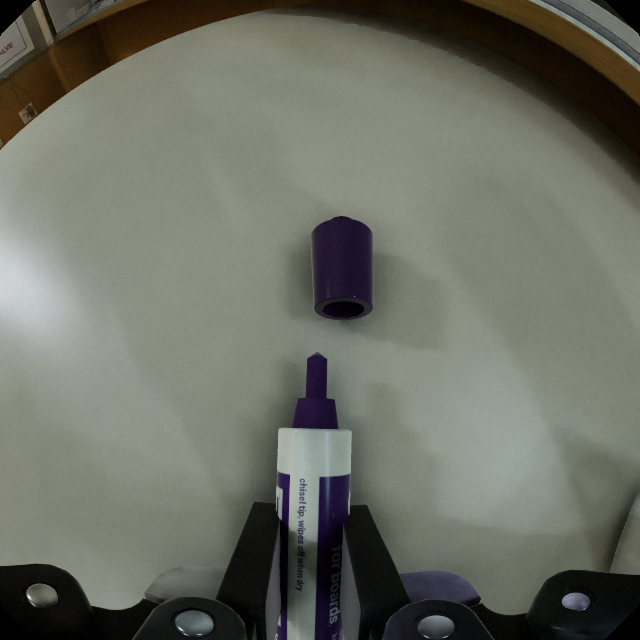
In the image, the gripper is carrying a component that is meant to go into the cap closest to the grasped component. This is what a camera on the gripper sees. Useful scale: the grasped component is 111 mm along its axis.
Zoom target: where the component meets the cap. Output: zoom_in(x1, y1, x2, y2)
zoom_in(210, 250, 470, 510)
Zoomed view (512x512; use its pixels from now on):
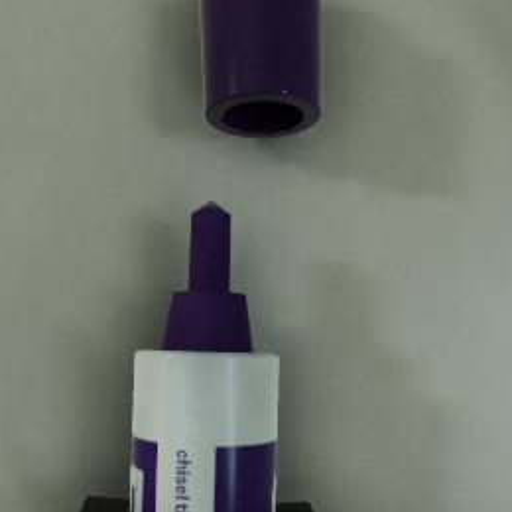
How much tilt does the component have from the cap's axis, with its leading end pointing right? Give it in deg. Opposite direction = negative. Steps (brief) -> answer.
Leading end at [211, 199]
30 mm back along its center line: [204, 444]
If it were straight, that would be at [207, 443]
The difference has a component of 3.3 px left
At about 8.59 px/mm, that's 3.3 / 8.59 = 0.4 mm
Its tail end leans asin(0.4 / 30) = 1° that way, so its leading end points right
Final answer: 1
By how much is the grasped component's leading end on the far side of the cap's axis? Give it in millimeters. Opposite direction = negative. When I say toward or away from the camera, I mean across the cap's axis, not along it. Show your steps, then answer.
Leading end at [211, 199], cap at [263, 118]
Gap along the axis ≈ 12.0 mm
Pushed straight in, it lands at [213, 111]
Its miss has a component of 6.6 px to the near side
Scale that way ≈ 2.99 px/mm
Offset = 6.6 / 2.99 = 2.2 mm
Final answer: -2.2
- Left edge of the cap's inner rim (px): [221, 118]
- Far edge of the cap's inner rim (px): [261, 133]
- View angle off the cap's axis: 67 deg
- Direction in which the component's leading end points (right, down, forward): [0.03, -0.92, 0.38]
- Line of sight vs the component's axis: 74 deg
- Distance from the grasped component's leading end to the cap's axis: 7.1 mm
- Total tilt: 1 deg
